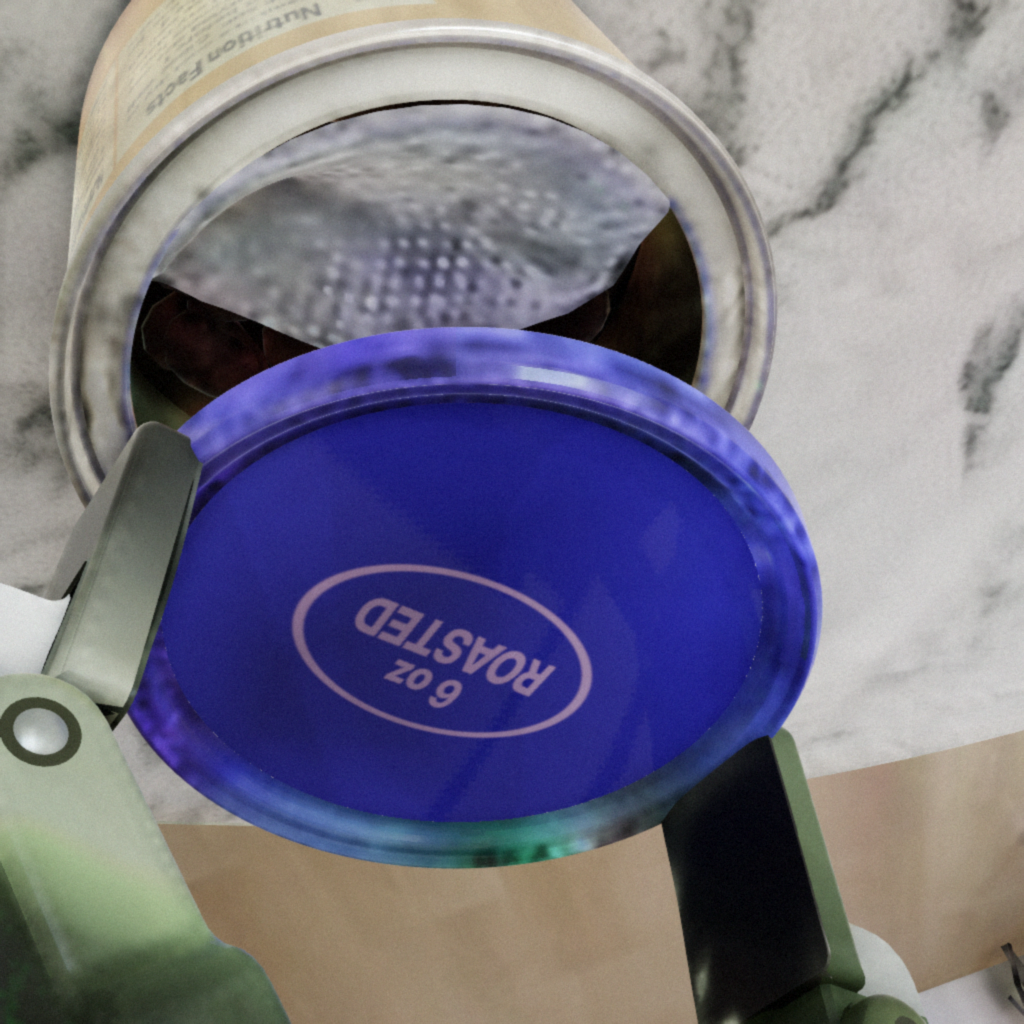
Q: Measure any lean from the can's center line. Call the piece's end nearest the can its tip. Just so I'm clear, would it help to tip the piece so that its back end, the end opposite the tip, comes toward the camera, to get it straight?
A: No
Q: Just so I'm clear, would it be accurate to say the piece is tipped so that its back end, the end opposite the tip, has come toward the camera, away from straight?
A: Yes
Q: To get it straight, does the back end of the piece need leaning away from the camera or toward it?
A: Away from the camera
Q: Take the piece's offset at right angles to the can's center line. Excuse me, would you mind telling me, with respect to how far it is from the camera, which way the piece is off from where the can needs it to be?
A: Too far from the camera
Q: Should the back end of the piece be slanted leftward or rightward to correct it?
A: It should be slanted rightward.
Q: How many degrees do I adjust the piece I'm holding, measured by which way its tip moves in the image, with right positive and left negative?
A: -12°
